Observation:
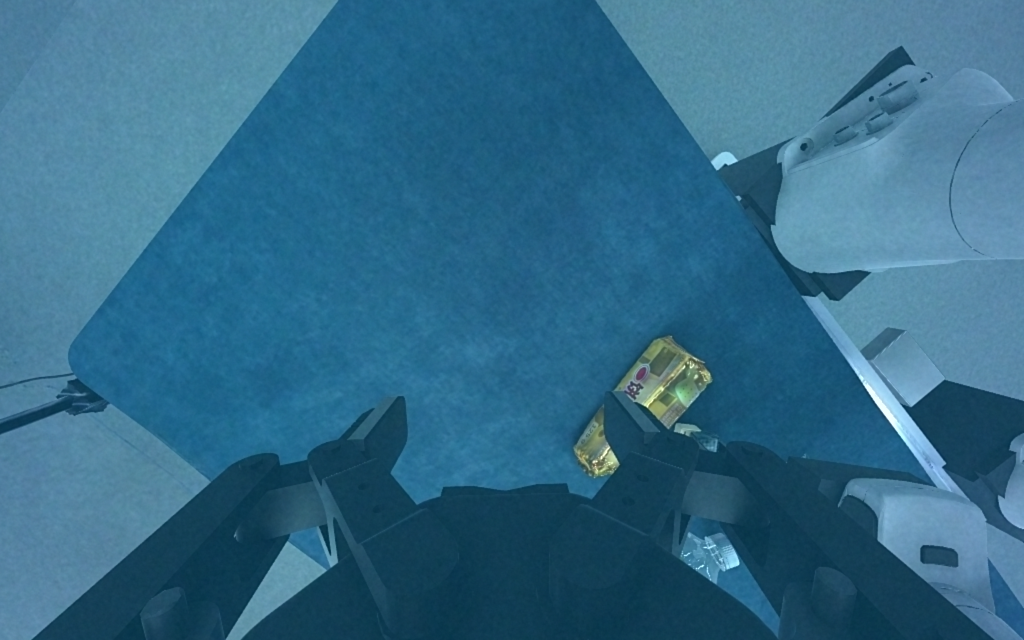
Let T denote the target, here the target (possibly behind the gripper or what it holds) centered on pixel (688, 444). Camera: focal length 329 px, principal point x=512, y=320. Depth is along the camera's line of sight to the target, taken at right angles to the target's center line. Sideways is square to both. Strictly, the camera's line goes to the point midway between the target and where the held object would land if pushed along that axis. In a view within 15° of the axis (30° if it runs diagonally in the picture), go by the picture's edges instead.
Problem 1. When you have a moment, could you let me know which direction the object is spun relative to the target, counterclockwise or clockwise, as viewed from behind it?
Counterclockwise
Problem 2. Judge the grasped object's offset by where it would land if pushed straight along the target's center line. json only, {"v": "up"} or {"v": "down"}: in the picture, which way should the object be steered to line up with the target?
{"v": "down"}
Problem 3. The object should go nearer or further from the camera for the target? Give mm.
Nearer, 7.0 mm.
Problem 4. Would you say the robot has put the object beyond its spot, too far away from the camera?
Yes
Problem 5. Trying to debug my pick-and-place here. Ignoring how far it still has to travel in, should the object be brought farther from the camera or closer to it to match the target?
Closer
